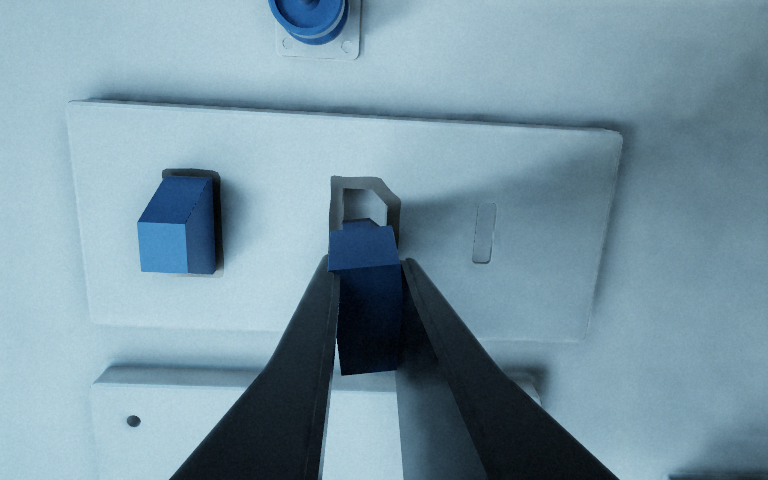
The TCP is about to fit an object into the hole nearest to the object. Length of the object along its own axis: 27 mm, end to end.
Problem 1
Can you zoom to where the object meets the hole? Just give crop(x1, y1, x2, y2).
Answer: crop(250, 150, 470, 370)
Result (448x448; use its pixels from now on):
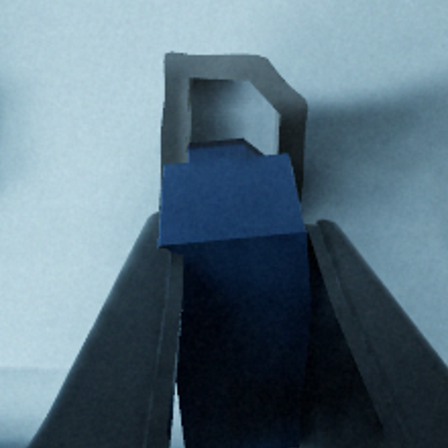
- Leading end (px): (232, 211)
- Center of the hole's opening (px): (231, 163)
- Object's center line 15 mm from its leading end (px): (237, 281)
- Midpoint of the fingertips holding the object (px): (231, 240)
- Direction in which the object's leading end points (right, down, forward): [-0.07, -0.41, 0.91]
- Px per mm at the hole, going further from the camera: 8.9
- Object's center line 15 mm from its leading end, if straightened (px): (231, 263)
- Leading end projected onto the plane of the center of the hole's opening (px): (232, 200)

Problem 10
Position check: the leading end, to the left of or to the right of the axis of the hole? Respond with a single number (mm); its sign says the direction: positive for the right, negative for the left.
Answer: 0

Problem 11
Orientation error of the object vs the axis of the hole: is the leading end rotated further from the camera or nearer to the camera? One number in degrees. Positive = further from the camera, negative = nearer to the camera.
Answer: -7

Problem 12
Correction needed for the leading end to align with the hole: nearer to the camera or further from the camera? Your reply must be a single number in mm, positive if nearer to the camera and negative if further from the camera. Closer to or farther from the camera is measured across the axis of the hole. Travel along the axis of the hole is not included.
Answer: +4

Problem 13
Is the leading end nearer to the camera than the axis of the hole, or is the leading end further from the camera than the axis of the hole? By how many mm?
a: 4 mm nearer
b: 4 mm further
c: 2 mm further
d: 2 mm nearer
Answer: b

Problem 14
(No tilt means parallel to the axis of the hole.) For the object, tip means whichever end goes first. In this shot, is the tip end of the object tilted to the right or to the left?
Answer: It's tilted to the left.

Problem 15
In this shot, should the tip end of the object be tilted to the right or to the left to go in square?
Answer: It should be tilted to the right.
